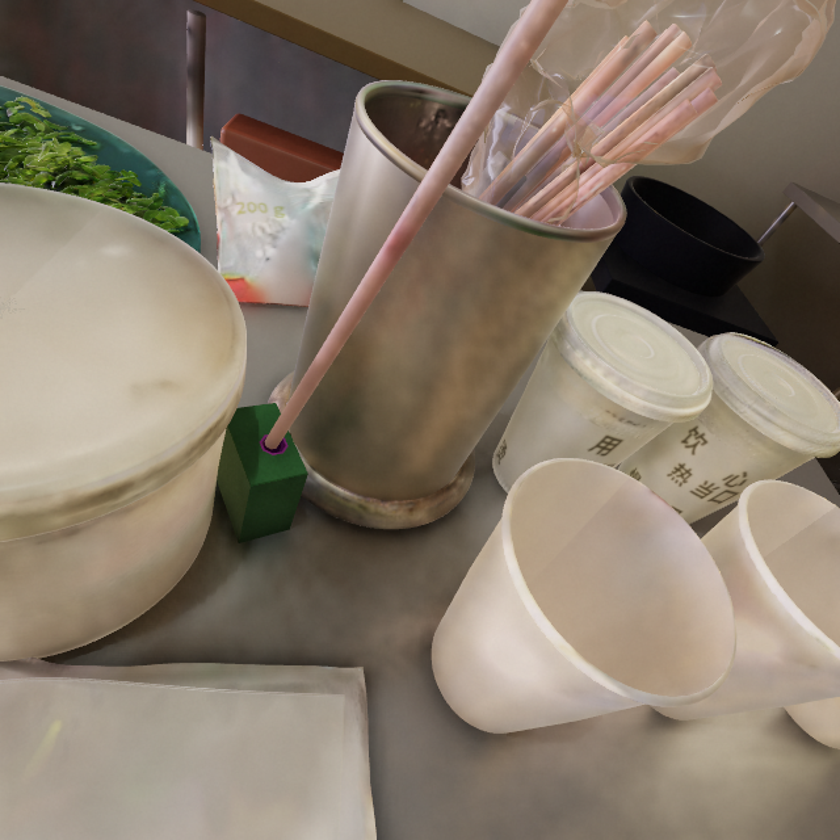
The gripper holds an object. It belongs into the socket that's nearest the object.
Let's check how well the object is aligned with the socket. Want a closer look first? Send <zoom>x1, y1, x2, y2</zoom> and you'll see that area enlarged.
<zoom>200, 360, 340, 500</zoom>
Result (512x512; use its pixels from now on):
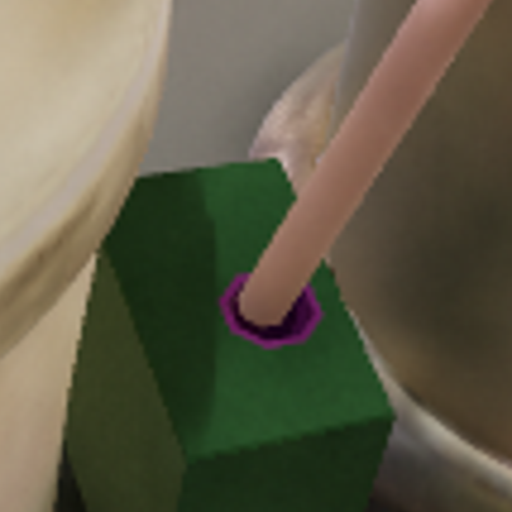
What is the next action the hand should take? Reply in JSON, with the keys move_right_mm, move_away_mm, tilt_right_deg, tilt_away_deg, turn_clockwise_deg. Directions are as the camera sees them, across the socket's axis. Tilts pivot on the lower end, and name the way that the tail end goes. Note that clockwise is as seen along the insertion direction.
{"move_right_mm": 1.0, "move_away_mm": 1.2, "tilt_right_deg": -10, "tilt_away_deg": 8, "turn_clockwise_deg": 0}
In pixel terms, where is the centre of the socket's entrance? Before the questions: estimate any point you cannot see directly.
(271, 308)
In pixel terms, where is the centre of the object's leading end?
(262, 305)
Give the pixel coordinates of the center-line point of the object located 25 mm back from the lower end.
(336, 187)
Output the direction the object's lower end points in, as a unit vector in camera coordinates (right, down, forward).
[-0.50, 0.50, 0.71]
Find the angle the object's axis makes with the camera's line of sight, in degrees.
33 degrees
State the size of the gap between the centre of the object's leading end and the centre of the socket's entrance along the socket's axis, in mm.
2 mm
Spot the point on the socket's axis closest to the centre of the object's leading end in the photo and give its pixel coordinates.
(273, 299)
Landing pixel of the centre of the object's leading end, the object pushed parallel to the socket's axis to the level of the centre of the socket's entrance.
(260, 314)
